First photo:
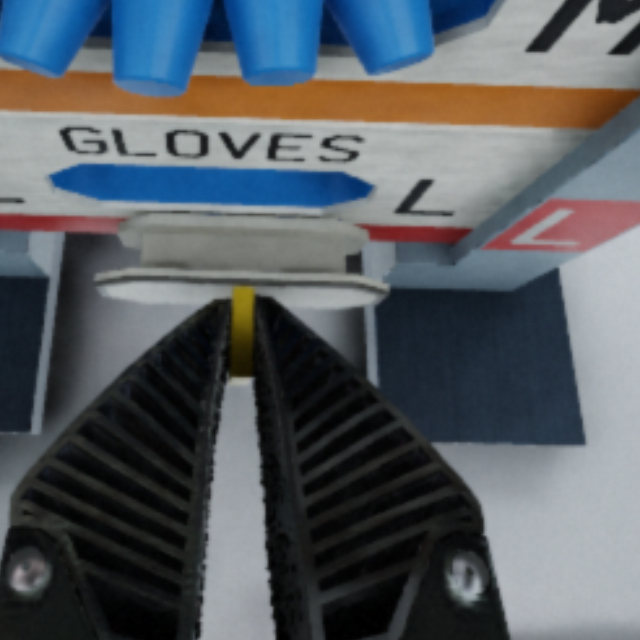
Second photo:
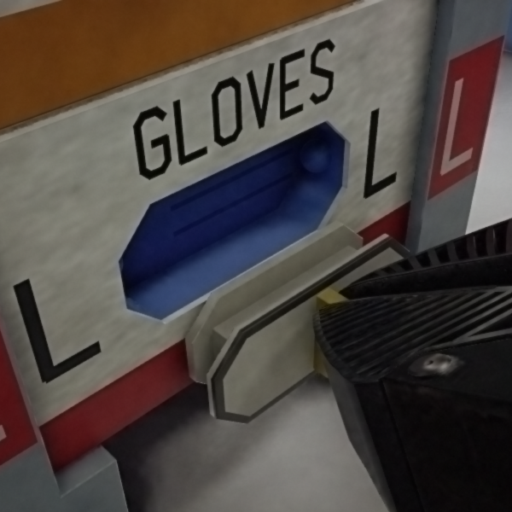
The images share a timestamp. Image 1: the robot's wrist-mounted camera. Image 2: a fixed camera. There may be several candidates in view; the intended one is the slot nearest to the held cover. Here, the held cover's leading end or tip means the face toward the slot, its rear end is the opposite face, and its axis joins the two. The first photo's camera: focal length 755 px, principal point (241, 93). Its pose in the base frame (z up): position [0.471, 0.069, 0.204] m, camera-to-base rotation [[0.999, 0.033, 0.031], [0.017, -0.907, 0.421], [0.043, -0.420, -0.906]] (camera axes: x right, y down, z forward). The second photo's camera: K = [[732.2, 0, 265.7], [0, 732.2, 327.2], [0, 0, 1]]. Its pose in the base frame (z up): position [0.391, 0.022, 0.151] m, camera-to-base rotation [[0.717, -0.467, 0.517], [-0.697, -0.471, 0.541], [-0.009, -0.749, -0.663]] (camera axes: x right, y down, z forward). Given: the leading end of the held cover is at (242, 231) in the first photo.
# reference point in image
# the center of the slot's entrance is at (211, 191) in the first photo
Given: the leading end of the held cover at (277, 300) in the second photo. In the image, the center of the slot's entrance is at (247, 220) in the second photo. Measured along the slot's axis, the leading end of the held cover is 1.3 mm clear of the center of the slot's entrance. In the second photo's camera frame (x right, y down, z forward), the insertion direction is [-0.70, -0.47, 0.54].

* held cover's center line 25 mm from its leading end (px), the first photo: (239, 359)
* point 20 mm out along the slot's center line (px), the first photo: (207, 305)
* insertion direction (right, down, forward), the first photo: [0.02, -0.91, 0.42]
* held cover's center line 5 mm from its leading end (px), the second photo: (293, 311)
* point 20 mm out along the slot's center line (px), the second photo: (325, 265)
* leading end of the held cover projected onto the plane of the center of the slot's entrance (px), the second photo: (272, 298)
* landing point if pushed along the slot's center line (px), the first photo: (242, 225)

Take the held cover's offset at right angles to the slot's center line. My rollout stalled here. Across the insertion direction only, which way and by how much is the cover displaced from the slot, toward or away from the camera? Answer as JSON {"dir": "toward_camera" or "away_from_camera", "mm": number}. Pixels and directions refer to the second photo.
{"dir": "away_from_camera", "mm": 21}

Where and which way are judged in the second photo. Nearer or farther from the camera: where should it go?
nearer

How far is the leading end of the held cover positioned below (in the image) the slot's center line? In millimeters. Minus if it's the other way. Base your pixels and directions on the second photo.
11

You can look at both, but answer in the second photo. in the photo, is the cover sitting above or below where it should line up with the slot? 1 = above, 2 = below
2

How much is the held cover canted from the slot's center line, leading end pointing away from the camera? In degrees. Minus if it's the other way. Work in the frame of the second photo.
0.3

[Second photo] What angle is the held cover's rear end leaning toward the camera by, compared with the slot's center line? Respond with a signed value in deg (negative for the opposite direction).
0.3
